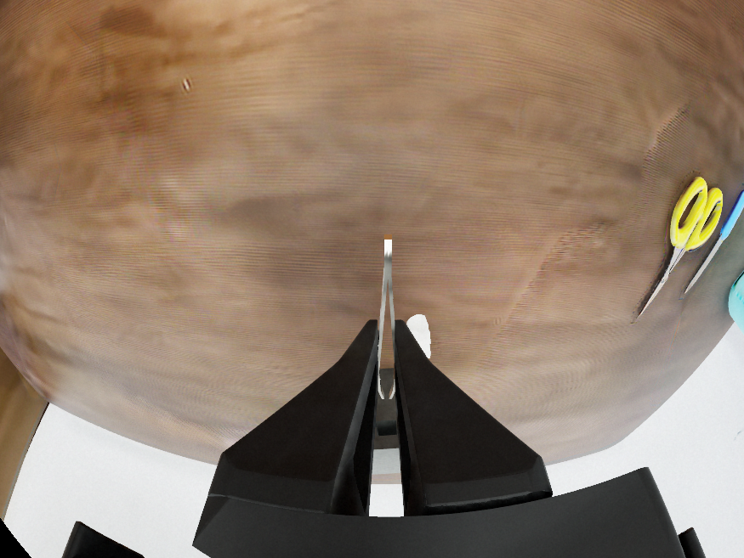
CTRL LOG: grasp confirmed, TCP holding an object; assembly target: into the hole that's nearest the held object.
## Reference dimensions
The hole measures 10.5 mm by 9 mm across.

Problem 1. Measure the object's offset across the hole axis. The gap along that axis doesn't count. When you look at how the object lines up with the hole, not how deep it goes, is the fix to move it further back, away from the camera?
Yes
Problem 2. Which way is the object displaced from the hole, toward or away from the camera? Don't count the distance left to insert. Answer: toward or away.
toward
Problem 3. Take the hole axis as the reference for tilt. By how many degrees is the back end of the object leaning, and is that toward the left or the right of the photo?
3°, toward the right.
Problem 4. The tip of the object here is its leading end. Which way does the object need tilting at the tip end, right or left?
Right
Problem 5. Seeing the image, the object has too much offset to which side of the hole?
The right
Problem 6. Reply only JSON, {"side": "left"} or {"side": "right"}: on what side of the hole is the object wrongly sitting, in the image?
{"side": "right"}
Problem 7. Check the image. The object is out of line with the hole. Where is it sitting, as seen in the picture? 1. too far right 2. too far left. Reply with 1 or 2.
1
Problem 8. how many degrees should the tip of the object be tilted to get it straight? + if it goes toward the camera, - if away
+2°
